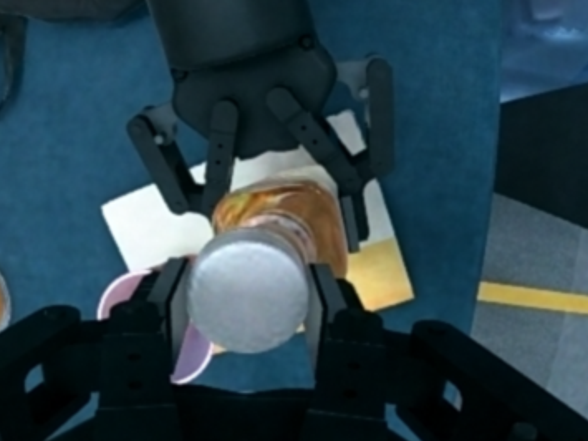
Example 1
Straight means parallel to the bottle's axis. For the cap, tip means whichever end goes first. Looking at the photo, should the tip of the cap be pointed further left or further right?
It should be pointed further right.
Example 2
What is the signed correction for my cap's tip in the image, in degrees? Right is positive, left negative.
11°
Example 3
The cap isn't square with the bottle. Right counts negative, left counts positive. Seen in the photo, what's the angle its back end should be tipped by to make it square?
11°
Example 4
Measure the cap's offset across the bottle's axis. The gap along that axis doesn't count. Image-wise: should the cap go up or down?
Down
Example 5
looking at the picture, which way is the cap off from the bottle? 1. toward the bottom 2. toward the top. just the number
2
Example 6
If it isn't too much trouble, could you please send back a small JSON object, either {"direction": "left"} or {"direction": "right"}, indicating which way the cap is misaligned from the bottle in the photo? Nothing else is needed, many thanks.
{"direction": "left"}
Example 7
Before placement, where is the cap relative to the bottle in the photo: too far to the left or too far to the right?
It's too far to the left.
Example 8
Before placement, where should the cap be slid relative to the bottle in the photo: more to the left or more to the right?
It should be slid more to the right.
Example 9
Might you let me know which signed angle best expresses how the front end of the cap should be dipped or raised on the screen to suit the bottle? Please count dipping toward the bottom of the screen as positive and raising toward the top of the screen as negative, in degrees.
+6°
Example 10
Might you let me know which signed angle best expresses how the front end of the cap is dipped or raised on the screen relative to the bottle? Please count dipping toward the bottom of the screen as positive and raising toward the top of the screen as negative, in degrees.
-6°
